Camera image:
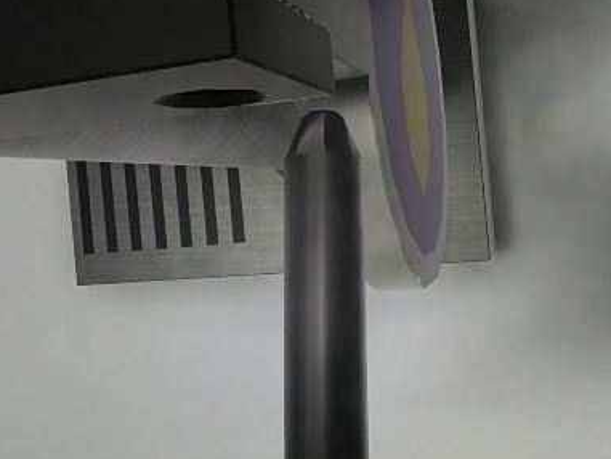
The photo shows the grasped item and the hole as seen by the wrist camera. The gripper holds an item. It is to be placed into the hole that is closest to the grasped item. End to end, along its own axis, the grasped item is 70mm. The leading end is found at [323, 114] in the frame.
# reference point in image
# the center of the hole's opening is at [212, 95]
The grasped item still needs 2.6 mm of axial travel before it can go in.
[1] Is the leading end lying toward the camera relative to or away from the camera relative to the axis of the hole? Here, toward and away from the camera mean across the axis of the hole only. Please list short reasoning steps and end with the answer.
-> Leading end at [323, 114], hole at [212, 95]
Gap along the axis ≈ 2.6 mm
Pushed straight in, it lands at [320, 83]
Its miss has a component of 4.9 px toward the camera
Scale that way ≈ 2.08 px/mm
Offset = 4.9 / 2.08 = 2.4 mm
Answer: toward
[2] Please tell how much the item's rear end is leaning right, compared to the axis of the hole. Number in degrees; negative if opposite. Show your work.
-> Leading end at [323, 114]
20 mm back along its center line: [325, 359]
If it were straight, that would be at [344, 352]
The difference has a component of 21.9 px left
At about 12.36 px/mm, that's 21.9 / 12.36 = 1.8 mm
Its rear end leans asin(1.8 / 20) = 5° that way, so its leading end points right
Answer: -5
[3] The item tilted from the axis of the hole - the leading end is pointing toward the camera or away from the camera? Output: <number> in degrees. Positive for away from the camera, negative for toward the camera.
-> 9
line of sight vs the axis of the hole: 80°
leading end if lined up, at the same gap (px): [215, 125]
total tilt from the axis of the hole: 11°
